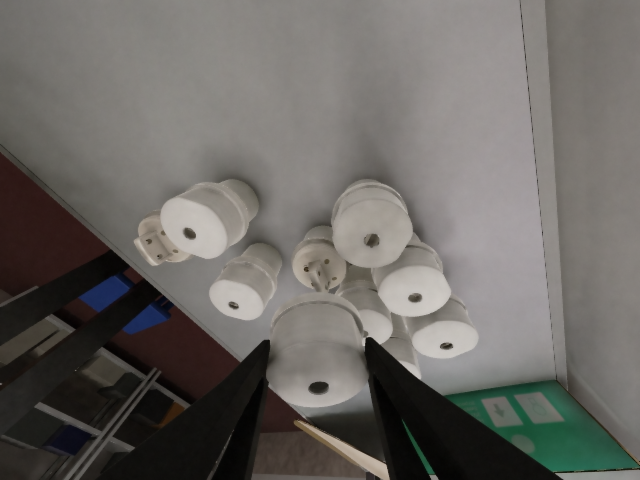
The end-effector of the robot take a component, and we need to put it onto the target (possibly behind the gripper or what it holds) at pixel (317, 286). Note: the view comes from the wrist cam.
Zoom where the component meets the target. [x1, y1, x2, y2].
[230, 230, 390, 390]
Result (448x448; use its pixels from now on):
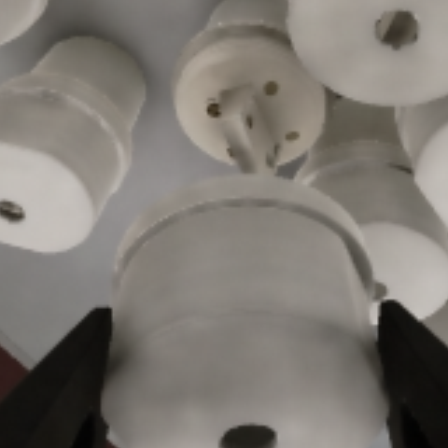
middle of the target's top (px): (245, 158)
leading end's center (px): (242, 274)
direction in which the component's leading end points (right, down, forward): [-0.05, -0.41, 0.91]
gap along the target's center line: 33 mm
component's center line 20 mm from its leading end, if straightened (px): (225, 377)
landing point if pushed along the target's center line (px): (262, 160)
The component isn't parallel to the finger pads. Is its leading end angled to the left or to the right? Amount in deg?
1° left
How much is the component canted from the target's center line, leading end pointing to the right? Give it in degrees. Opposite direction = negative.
-10
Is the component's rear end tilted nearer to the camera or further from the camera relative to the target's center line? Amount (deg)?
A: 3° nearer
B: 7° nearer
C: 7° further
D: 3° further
B
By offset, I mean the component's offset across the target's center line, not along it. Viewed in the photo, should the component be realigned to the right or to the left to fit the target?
Left
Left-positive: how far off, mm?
-4 mm
